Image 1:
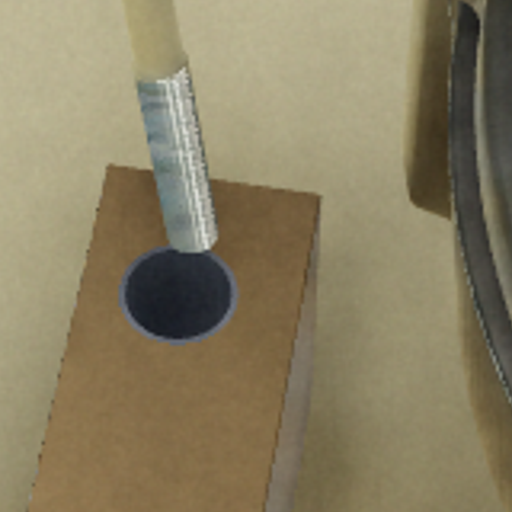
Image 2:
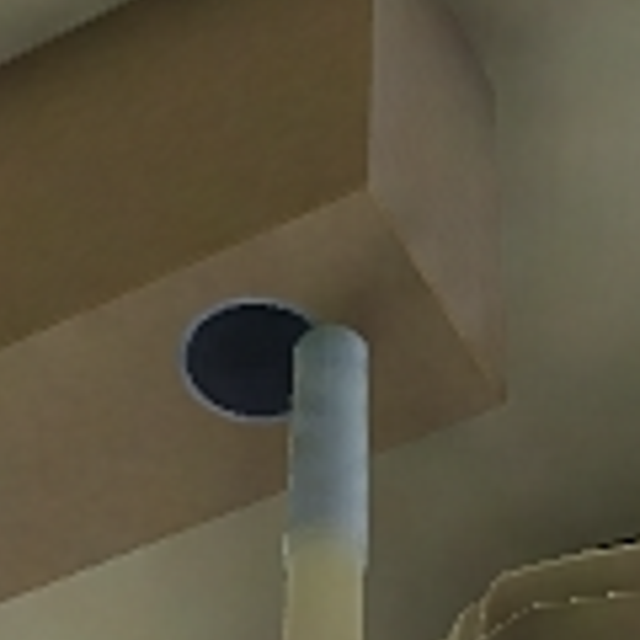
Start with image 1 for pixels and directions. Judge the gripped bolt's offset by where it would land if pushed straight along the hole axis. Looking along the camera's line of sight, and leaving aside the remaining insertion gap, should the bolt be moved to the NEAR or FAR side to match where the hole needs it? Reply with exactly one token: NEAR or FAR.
NEAR

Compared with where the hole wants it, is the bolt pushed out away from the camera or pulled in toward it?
Pushed out

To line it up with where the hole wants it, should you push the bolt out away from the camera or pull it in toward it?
Pull in

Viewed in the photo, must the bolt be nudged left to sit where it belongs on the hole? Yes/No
Yes

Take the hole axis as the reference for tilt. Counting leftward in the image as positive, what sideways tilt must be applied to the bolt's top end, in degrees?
-6°

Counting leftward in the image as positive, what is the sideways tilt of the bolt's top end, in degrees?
6°

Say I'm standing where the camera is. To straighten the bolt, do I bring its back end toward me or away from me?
Toward

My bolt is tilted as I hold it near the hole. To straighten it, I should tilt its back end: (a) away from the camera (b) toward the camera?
b
